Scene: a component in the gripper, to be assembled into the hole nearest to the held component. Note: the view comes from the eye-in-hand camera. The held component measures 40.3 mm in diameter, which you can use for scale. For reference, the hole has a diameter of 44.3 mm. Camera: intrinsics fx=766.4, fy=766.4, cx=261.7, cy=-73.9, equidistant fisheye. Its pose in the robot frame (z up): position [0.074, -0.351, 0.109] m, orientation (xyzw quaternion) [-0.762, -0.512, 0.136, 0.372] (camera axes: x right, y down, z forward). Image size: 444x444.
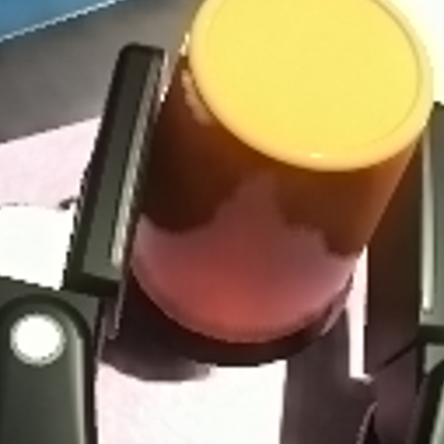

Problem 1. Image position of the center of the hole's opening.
(232, 246)

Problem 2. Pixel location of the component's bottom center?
(240, 233)

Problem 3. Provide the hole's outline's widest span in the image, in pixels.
253 px

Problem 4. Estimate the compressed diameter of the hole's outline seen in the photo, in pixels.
227 px

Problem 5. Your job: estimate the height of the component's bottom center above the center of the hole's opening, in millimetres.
1.3 mm

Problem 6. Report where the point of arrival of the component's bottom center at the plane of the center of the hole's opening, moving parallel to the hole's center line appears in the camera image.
(239, 236)

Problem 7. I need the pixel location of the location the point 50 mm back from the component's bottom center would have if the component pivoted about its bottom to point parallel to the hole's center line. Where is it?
(302, 74)

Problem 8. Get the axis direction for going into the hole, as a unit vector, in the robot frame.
[0.00, 0.00, -1.00]

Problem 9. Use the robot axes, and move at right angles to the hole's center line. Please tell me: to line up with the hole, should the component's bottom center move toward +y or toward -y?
-y

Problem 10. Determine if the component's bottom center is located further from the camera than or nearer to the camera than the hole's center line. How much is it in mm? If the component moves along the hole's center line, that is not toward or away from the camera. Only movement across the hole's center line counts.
Further, 2.4 mm

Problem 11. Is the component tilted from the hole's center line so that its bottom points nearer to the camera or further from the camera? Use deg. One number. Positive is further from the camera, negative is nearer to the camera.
-1
